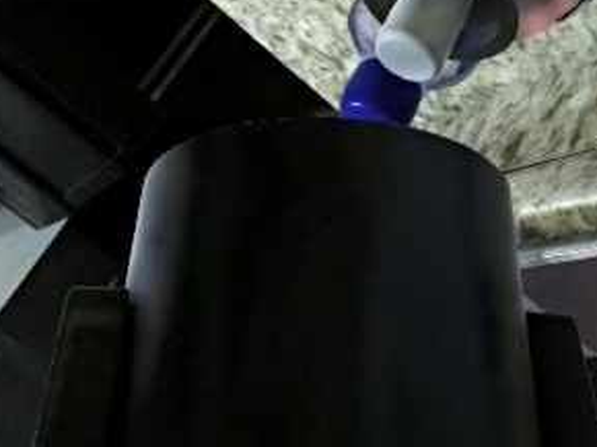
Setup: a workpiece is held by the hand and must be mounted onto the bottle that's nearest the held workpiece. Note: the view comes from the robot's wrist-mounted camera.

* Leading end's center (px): [327, 203]
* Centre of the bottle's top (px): [404, 60]
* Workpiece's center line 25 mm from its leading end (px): [321, 400]
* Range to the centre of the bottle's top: 13.7 cm
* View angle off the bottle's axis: 55°
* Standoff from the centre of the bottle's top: 28.3 mm
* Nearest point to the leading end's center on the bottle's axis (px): [330, 206]
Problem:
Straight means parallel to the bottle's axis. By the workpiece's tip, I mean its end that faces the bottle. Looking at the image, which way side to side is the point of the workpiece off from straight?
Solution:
Left
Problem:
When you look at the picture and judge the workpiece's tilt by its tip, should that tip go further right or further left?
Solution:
The tip should go further right.
